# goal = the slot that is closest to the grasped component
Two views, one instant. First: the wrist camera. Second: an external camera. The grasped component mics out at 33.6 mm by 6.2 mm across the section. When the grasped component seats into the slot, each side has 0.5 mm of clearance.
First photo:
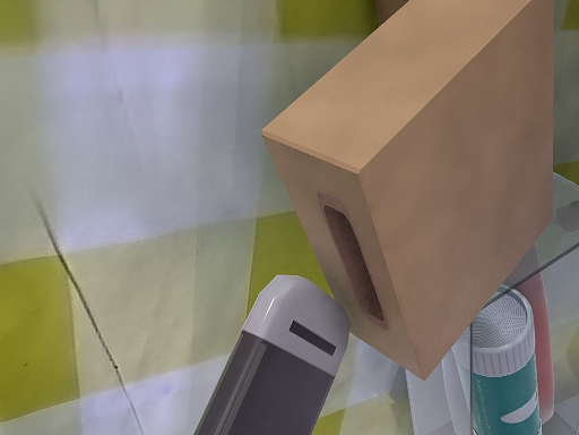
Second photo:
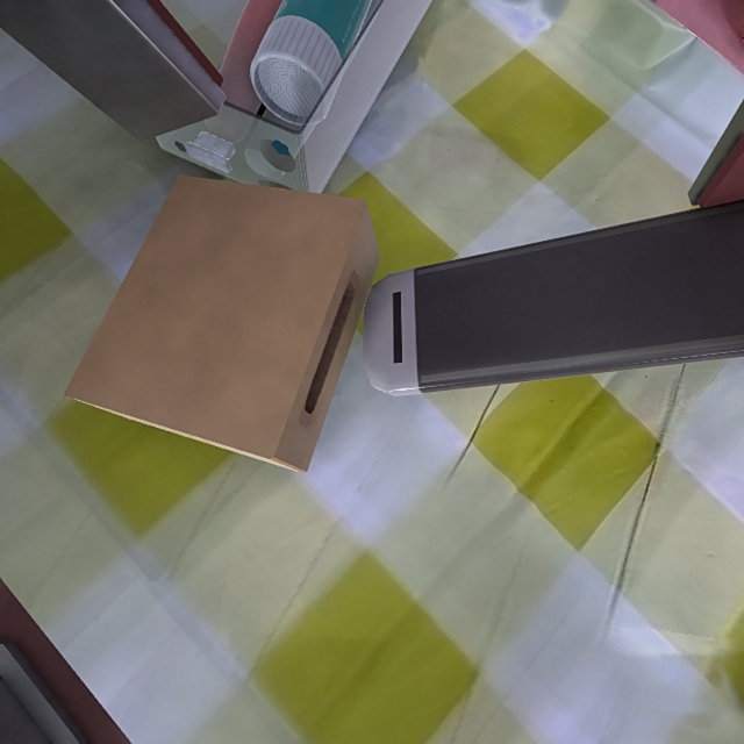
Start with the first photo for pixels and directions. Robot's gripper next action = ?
Swing the grasped component's back end 19° to the left and 8° nearer to the camera, pivoting on its leading end. Move the grasped component 2.0 mm to the right and 10.3 mm nearer to the camera. Then push it straight in.
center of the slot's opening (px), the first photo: [356, 268]
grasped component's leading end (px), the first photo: [320, 292]
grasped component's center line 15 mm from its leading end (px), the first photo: [291, 359]
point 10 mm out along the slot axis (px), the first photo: [322, 304]
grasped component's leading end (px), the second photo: [366, 337]
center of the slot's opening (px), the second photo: [331, 346]
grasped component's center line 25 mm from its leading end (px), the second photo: [461, 321]
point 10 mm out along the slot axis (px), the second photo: [369, 354]
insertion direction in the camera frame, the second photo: [-0.94, -0.22, 0.26]
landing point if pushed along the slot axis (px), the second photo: [347, 333]
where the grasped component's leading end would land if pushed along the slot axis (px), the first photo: [337, 274]
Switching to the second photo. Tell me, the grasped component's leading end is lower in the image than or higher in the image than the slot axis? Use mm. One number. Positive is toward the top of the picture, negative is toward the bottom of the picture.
4.2
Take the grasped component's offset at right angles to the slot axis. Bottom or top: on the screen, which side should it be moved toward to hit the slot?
bottom
